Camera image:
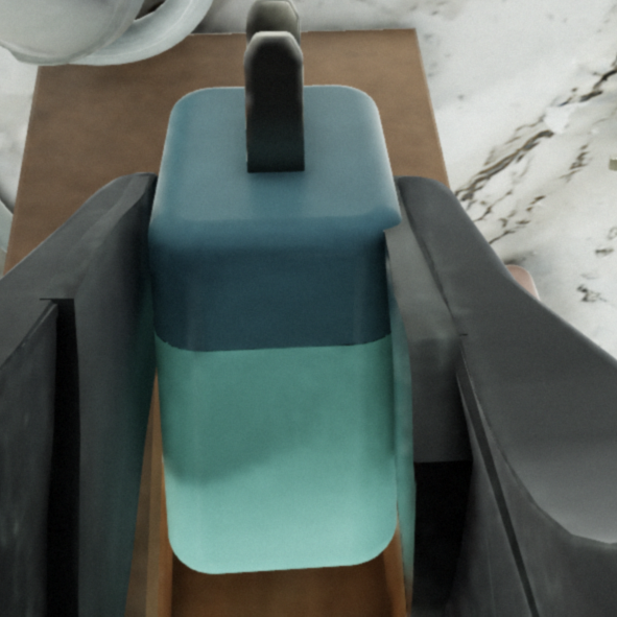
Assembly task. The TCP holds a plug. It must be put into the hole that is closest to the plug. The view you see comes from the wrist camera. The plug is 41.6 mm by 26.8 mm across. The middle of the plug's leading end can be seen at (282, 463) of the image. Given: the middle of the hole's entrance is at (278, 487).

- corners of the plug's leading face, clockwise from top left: (193, 376), (366, 367), (393, 572), (173, 587)
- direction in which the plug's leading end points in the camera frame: [-0.02, 0.93, 0.37]
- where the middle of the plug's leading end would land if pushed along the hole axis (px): (283, 512)
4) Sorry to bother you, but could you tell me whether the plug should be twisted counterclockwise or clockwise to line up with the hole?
Counterclockwise
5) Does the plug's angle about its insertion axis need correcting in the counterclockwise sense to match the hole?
Yes.
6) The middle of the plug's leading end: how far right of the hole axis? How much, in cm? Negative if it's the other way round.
+0.06
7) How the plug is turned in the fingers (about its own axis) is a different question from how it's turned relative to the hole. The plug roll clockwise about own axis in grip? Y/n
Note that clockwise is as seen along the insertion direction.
no
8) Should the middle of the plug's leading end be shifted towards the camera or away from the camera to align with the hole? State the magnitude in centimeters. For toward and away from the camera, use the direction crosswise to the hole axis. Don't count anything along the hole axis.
away, 0.39 cm
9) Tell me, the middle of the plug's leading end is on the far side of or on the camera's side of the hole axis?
camera's side
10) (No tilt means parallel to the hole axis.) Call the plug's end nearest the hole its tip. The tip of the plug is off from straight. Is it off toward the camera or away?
toward
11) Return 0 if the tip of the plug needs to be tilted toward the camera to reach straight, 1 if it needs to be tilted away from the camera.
1
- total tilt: 18°
